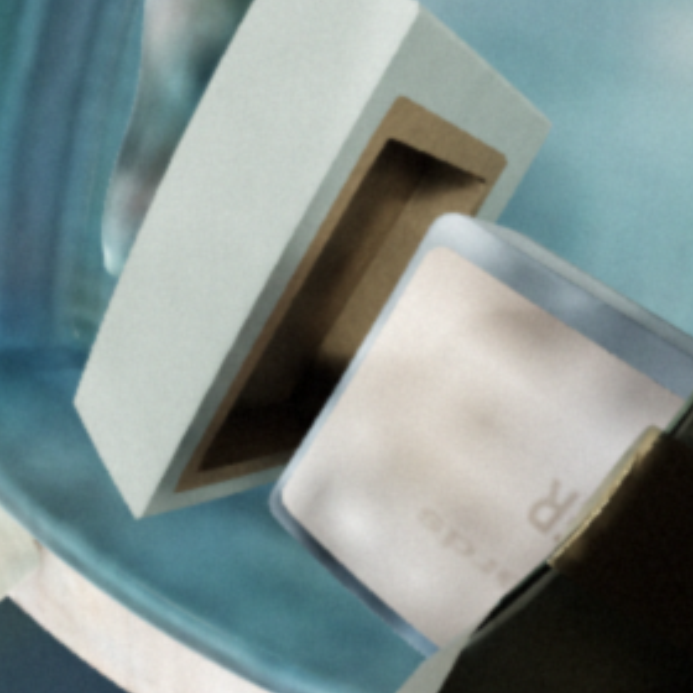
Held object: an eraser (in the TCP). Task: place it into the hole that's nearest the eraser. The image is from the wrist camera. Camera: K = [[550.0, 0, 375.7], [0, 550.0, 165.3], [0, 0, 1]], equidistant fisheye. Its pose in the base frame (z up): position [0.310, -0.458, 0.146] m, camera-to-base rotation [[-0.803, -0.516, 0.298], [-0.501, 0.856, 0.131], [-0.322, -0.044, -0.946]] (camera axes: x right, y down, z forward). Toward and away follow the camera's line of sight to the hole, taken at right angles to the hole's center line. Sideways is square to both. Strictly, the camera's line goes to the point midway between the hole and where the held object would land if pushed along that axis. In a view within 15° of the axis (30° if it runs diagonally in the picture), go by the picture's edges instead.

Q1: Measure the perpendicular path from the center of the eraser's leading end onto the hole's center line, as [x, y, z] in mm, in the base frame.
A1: [2.0, -2.5, 6.1]
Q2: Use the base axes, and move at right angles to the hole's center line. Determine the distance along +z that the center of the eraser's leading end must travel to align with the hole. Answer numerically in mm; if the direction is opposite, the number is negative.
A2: +6.1
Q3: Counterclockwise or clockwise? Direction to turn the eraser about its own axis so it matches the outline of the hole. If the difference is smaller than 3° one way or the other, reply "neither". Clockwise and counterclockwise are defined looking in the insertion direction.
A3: neither
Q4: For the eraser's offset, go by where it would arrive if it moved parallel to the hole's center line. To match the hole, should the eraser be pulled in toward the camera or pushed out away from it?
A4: Pulled in
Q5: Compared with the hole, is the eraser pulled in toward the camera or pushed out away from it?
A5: Pushed out
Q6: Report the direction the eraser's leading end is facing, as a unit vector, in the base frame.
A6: [0.96, 0.05, -0.27]
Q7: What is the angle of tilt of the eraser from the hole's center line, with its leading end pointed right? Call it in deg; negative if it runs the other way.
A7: -3.6
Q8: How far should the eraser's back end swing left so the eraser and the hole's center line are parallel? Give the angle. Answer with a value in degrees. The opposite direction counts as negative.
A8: +3.6
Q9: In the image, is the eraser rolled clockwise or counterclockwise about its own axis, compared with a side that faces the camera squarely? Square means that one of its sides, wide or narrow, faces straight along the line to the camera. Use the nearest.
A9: counterclockwise
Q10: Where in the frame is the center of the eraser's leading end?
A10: (388, 366)
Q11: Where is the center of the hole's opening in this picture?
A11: (345, 330)
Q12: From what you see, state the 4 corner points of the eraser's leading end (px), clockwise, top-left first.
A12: (437, 207), (503, 227), (355, 463), (262, 501)
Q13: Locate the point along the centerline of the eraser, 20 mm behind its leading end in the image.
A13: (475, 435)
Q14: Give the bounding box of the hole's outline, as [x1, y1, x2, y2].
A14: [193, 135, 489, 473]
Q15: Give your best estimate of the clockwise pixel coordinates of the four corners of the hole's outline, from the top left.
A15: (387, 135), (489, 181), (320, 440), (193, 473)
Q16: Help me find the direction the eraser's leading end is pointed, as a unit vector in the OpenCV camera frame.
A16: [-0.71, -0.44, 0.55]
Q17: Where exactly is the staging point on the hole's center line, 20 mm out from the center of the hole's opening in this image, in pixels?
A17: (426, 407)
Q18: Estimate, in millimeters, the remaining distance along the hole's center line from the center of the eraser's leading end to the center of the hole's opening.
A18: 7.8 mm
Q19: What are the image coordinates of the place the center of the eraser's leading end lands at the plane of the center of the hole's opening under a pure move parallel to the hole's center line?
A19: (359, 339)
